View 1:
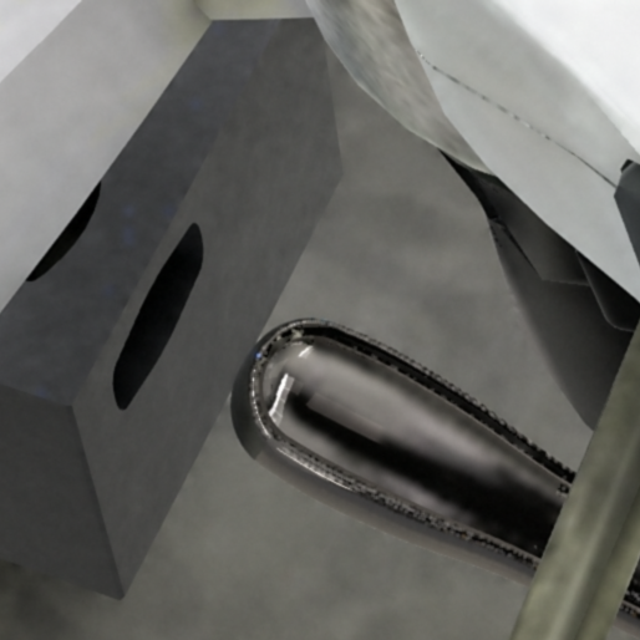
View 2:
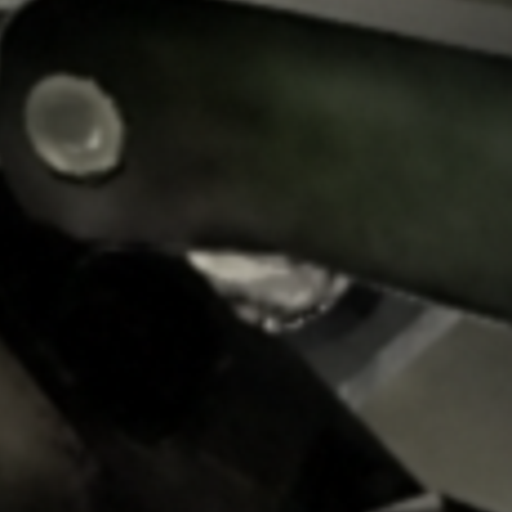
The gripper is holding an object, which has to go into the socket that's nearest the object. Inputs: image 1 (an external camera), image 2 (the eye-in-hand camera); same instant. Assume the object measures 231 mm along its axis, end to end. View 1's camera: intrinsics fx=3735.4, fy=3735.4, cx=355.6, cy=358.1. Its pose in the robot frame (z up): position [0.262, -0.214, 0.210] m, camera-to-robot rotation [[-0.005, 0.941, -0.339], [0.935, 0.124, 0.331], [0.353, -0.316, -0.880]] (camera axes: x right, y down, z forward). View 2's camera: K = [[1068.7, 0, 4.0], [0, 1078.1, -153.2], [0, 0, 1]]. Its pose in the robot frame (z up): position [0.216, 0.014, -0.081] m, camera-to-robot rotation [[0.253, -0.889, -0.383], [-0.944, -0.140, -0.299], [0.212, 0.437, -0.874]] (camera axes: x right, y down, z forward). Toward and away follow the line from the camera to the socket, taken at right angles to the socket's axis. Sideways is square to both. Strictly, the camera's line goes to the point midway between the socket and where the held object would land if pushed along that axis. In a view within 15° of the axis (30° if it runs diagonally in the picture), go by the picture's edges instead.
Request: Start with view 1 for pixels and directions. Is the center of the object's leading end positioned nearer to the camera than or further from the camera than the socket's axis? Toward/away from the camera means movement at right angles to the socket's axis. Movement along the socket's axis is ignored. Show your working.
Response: View 1: leading end at (242, 363), socket at (158, 316)
View 2: leading end at (320, 283), socket at (330, 284)
Let g be the gap along the axis, d the offset away from view 1's camera, and s the offset downward in view 1
s ≈ 2.2 mm
In view 1 it looks 10.9 mm out along the axis: 0.95 g + 0.32 d = 10.9
In view 2 it looks 1.3 mm out along the axis: 0.33 g + 0.74 d - 0.59 s = 1.3
Solving: g = 12.1 mm, d = -1.9 mm
So: Nearer
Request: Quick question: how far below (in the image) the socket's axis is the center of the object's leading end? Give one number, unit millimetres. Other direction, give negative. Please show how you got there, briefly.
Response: Leading end at (242, 363), socket at (158, 316)
Gap along the axis ≈ 12.2 mm
Pushed straight in, it lands at (148, 332)
Its miss has a component of 18.4 px toward the bottom of the picture
Scale that way ≈ 8.5 px/mm
Offset = 18.4 / 8.5 = 2.2 mm
So: +2.2
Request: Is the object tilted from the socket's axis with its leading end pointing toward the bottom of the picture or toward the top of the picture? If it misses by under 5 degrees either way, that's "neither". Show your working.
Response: Leading end at (242, 363)
30 mm back along its center line: (467, 484)
If it were straight, that would be at (479, 441)
The difference has a component of 45.6 px toward the bottom of the picture
At about 8.64 px/mm, that's 45.6 / 8.64 = 5.3 mm
Its rear end leans asin(5.3 / 30) = 10° that way, so its leading end points toward the top of the picture
So: Up
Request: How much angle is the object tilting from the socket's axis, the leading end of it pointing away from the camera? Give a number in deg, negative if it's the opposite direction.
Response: -20
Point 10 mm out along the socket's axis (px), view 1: (235, 341)
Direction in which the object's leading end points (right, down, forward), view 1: [-0.88, -0.47, -0.08]
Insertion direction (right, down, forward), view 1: [-0.91, -0.30, 0.27]
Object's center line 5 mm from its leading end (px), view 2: (299, 274)
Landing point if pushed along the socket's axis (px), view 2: (346, 276)
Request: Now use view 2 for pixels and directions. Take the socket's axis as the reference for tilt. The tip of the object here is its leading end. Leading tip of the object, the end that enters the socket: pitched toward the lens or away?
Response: Toward the lens
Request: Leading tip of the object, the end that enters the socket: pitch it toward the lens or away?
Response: Away
